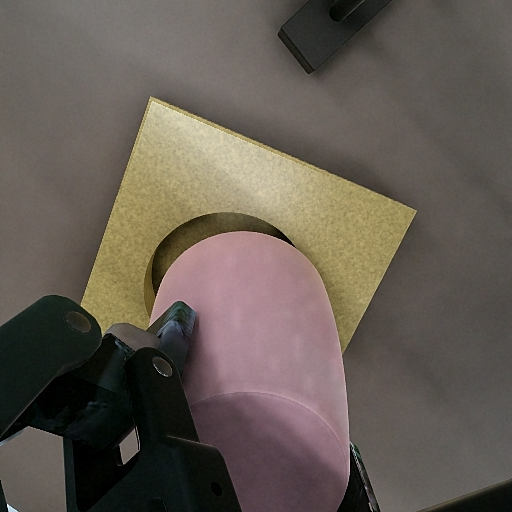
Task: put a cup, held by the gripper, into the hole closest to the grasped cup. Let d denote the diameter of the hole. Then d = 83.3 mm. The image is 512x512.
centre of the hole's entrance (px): (227, 293)
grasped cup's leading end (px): (242, 314)
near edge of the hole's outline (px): (225, 212)
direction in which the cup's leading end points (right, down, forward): [-0.04, -0.28, 0.96]
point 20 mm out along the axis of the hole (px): (226, 309)
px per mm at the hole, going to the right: 2.0
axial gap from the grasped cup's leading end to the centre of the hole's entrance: 17.7 mm
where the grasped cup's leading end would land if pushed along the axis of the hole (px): (241, 300)
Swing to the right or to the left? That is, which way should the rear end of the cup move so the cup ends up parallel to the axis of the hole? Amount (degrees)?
right, 1°
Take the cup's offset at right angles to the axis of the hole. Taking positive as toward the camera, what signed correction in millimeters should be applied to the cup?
+4.1 mm
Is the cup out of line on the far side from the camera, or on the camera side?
On the far side from the camera, 4.1 mm.
